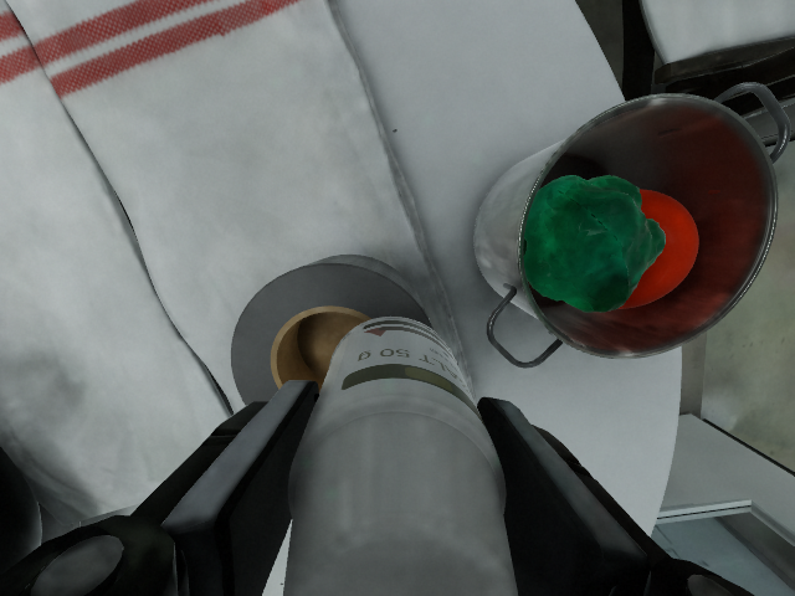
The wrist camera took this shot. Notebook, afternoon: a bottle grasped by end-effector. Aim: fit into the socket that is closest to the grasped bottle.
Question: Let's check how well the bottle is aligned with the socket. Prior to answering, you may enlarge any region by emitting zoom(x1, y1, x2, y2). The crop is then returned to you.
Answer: zoom(120, 146, 570, 596)
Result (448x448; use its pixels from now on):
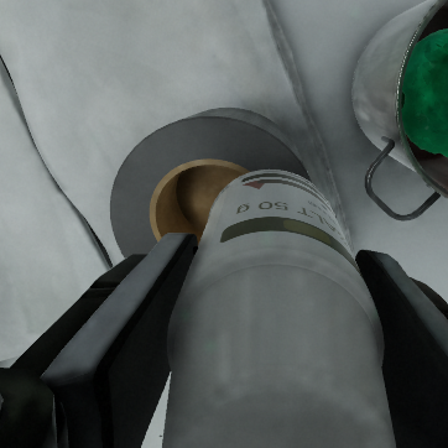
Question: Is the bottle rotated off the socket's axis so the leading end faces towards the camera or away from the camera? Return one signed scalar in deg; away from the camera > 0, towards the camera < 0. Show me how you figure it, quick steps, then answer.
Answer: If it were straight, the bottle would be seen about 28° from end-on
It's seen about 25° from end-on
Its rear end leans 28 - 25 = 3° towards the camera, so its leading end points away from the camera
=> 3
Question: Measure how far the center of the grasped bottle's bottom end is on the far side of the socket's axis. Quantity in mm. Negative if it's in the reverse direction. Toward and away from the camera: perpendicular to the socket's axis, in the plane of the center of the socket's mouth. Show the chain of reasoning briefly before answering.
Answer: Leading end at x=273, y=230, socket at x=214, y=220
Gap along the axis ≈ 21.1 mm
Pushed straight in, it lands at x=272, y=206
Its miss has a component of 24.8 px towards the camera
Scale that way ≈ 2.18 px/mm
Offset = 24.8 / 2.18 = 11.4 mm
=> -11.4
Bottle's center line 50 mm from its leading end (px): x=275, y=349
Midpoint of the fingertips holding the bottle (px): x=273, y=277
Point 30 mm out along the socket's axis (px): x=197, y=262
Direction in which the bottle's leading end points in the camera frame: [-0.02, -0.16, 0.99]
